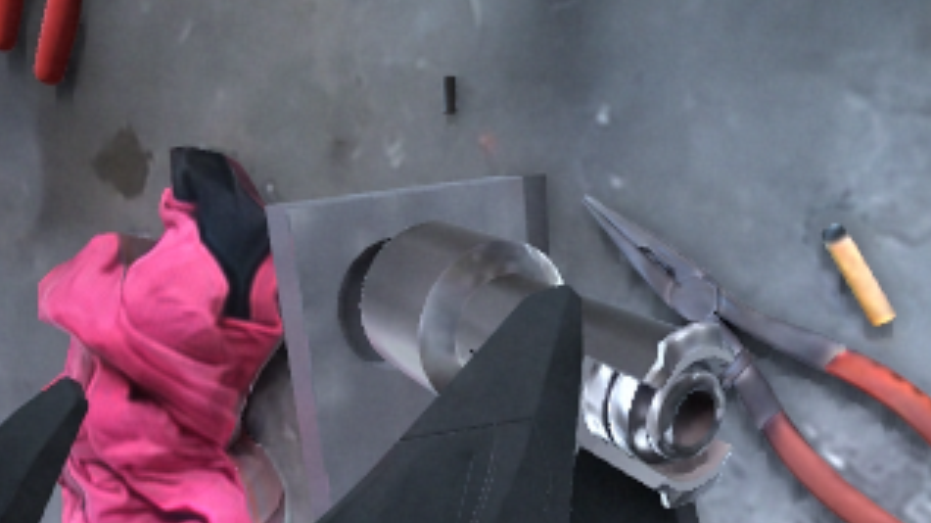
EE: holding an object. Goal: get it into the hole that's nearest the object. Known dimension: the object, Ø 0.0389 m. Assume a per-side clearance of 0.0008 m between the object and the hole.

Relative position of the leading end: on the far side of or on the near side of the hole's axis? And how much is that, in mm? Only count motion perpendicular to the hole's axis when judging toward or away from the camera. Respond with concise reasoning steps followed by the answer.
Leading end at [431, 297], hole at [399, 303]
Gap along the axis ≈ 37.4 mm
Pushed straight in, it lands at [366, 282]
Its miss has a component of 37.4 px to the near side
Scale that way ≈ 2.99 px/mm
Offset = 37.4 / 2.99 = 12.5 mm
Answer: 12.5 mm to the near side

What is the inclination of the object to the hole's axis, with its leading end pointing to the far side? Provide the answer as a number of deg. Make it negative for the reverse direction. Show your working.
If it were straight, the object would be seen about 32° from end-on
It's seen about 31° from end-on
Its tail end leans 32 - 31 = 1° to the near side, so its leading end points to the far side
Answer: 1
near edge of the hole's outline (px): [339, 288]
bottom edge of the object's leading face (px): [409, 370]
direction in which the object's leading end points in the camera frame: [-0.54, -0.23, 0.81]
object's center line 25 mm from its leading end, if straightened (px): [488, 310]
